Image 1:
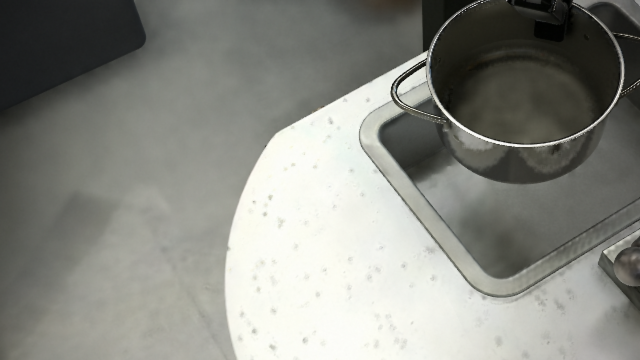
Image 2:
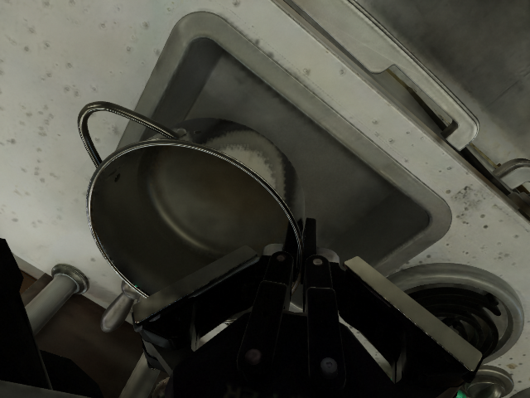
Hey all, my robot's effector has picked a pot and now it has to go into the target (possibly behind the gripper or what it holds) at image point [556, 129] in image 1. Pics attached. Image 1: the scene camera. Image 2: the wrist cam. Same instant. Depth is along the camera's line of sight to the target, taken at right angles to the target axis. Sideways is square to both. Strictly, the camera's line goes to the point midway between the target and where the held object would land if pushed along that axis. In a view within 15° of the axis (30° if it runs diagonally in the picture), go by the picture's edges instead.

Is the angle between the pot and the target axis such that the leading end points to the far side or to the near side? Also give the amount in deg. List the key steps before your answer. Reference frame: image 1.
If it were straight, the pot would be seen about 36° from end-on
It's seen about 35° from end-on
Its back end leans 36 - 35 = 1° to the near side, so its leading end points to the far side
Answer: far side, 1 degree
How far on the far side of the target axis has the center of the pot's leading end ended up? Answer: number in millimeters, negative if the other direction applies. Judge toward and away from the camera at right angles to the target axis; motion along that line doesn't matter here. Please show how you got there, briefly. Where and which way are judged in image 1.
Image 1: leading end at [518, 118], target at [556, 129]
Image 2: leading end at [224, 193], target at [264, 201]
Let g be the gap along the axis, d the offset away from image 1's camera, and s the offset to the right in image 1
s ≈ -28.0 mm
In image 1 it looks 4.1 mm out along the axis: 0.58 g + 0.81 d + 0.02 s = 4.1
In image 2 it looks 4.6 mm out along the axis: 0.54 g - 0.39 d + 0.74 s = 4.6
Solving: g = 33.6 mm, d = -18.3 mm
Answer: -18.3
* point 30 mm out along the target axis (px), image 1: [560, 105]
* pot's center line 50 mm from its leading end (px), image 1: [523, 75]
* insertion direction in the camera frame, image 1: [0.10, 0.54, 0.84]
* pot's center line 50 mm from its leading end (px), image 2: [198, 235]
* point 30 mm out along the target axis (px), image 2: [257, 221]
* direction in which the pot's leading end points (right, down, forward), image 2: [0.21, -0.51, 0.84]
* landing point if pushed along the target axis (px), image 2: [236, 173]
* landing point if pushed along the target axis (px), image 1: [515, 145]
